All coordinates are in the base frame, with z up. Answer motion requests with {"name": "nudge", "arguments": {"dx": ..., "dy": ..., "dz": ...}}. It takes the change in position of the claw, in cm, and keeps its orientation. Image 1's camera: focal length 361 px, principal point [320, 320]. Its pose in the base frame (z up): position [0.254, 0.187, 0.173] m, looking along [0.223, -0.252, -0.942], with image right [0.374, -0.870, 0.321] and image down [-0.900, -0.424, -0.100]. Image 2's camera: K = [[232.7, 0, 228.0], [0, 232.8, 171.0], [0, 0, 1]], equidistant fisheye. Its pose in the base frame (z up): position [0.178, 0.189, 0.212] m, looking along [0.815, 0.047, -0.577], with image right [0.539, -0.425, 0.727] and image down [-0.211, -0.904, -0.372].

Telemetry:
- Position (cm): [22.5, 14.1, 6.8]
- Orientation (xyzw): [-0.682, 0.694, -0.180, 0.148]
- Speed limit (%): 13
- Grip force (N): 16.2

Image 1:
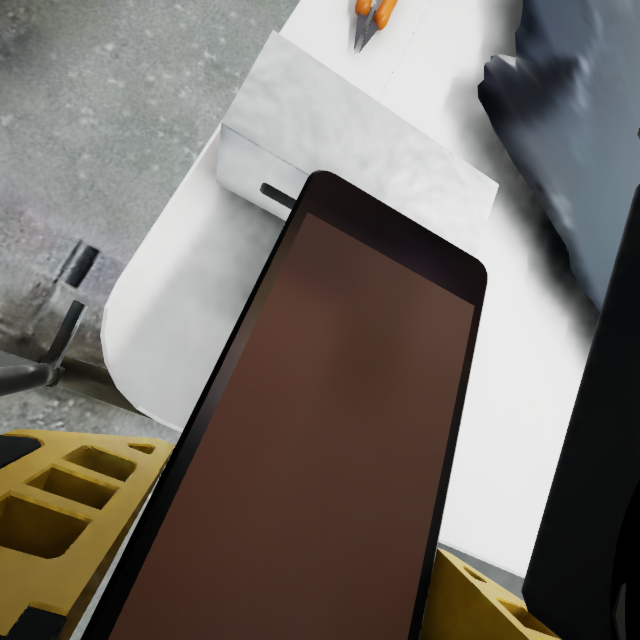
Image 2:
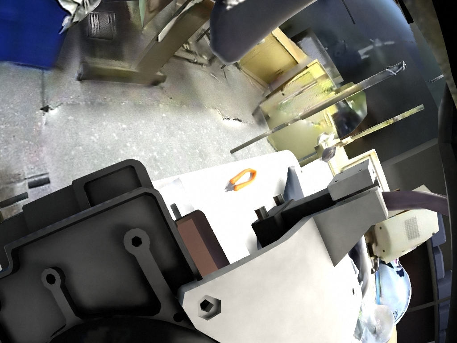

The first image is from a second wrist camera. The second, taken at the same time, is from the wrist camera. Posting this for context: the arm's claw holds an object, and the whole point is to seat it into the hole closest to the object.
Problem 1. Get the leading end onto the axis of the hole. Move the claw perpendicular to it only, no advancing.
{"name": "nudge", "arguments": {"dx": 0.0, "dy": 1.4, "dz": -3.5}}
